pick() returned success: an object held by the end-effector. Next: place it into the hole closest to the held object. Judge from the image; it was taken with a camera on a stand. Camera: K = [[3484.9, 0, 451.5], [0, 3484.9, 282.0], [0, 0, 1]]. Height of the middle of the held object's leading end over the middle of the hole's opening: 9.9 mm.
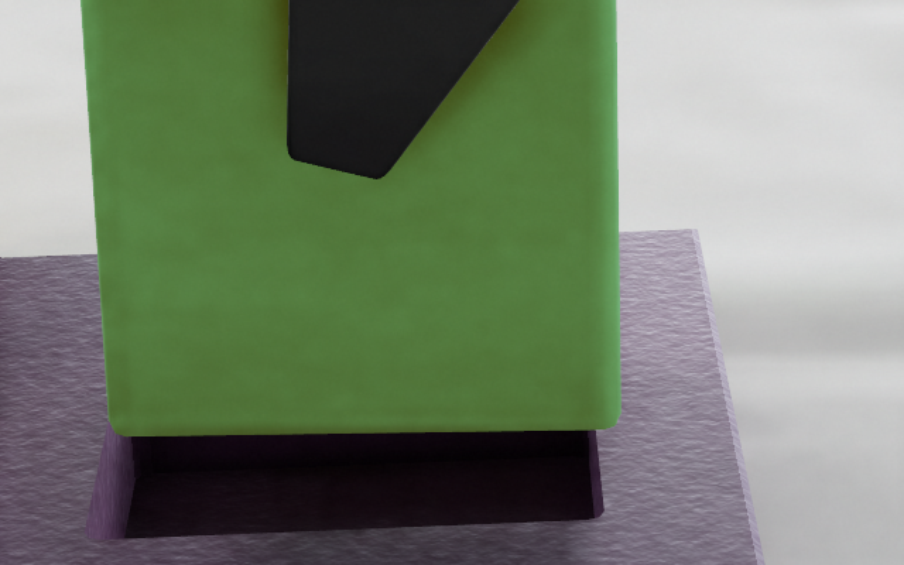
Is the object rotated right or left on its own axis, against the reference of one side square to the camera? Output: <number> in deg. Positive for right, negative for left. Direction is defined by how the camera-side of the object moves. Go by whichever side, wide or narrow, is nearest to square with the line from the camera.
-4

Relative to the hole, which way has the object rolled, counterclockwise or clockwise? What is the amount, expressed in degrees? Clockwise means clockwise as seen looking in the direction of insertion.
clockwise, 2 degrees

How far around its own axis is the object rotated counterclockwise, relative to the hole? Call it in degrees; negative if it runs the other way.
-2

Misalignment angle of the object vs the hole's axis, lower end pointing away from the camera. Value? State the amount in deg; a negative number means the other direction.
-1

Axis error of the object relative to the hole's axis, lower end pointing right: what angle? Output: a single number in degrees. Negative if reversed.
-1

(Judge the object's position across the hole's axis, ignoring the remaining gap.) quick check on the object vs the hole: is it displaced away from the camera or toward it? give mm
away from the camera, 1.4 mm

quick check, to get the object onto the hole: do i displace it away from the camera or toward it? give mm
toward the camera, 1.4 mm

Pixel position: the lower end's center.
[376, 345]

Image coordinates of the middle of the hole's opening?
[349, 424]

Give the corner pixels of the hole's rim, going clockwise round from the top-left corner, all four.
[125, 341], [584, 322], [605, 519], [82, 540]

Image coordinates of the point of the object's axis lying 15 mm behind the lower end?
[371, 231]

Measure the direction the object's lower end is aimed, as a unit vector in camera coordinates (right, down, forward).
[0.03, 0.94, 0.35]

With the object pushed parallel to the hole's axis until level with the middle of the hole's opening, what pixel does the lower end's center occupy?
[380, 417]

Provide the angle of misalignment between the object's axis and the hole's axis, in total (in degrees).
1 degree
